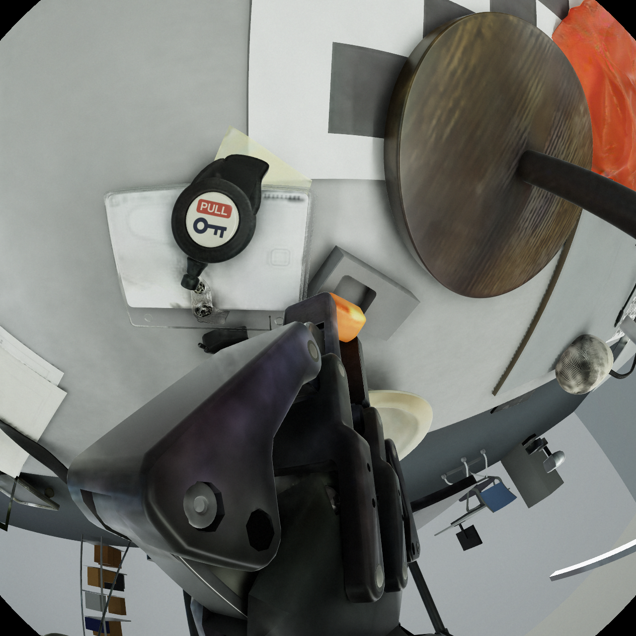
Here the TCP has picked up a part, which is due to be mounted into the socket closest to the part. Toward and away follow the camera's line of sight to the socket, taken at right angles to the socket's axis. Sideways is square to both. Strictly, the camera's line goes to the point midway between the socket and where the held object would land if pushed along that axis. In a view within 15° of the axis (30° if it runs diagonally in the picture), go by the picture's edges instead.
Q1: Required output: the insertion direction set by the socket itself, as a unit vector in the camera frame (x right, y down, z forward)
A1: [-0.25, -0.59, 0.77]

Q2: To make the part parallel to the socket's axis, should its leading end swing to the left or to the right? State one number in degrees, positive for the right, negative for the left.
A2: 0

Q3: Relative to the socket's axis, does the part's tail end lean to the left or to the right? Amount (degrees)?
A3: 0°

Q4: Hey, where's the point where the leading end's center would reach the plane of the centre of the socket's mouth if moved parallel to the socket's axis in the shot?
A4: [333, 305]

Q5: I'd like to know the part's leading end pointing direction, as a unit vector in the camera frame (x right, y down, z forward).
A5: [-0.25, -0.59, 0.77]

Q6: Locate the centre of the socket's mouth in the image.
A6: [352, 298]

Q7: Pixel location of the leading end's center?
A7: [336, 310]

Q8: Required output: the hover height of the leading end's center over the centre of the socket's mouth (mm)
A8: 4.8
